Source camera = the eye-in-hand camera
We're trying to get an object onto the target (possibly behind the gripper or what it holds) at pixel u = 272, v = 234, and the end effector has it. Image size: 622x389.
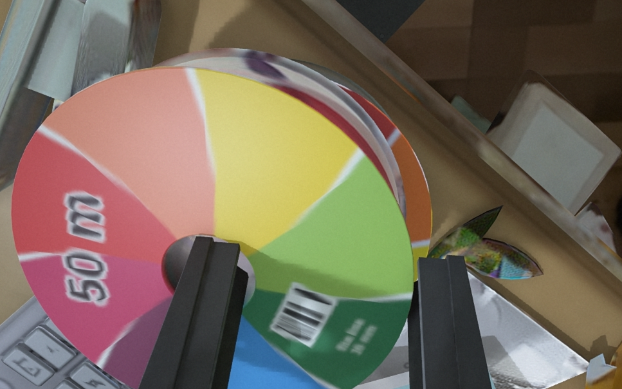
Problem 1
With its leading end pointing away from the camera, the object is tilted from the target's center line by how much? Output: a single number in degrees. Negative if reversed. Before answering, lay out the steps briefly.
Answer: Leading end at [244, 215]
10 mm back along its center line: [237, 228]
If it were straight, that would be at [240, 227]
The difference has a component of 2.0 px away from the camera
At about 2.53 px/mm, that's 2.0 / 2.53 = 0.8 mm
Its rear end leans asin(0.8 / 10) = 5° that way, so its leading end points towards the camera
So: -5
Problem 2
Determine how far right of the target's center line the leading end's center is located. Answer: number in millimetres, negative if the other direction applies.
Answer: -12.2
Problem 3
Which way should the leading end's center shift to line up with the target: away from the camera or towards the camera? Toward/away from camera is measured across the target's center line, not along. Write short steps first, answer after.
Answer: Leading end at [244, 215], target at [272, 234]
Gap along the axis ≈ 9.7 mm
Pushed straight on, it lands at [248, 205]
Its miss has a component of 22.2 px towards the camera
Scale that way ≈ 2.26 px/mm
Offset = 22.2 / 2.26 = 9.8 mm
So: Away
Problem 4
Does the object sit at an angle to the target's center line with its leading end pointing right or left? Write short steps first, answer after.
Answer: Leading end at [244, 215]
10 mm back along its center line: [237, 228]
If it were straight, that would be at [240, 227]
The difference has a component of 3.2 px left
At about 2.87 px/mm, that's 3.2 / 2.87 = 1.1 mm
Its rear end leans asin(1.1 / 10) = 6° that way, so its leading end points right
So: Right
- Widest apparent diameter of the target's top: 326 px
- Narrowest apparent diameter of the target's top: 291 px
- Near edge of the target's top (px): [317, 75]
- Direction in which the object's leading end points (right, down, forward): [0.10, -0.43, 0.90]
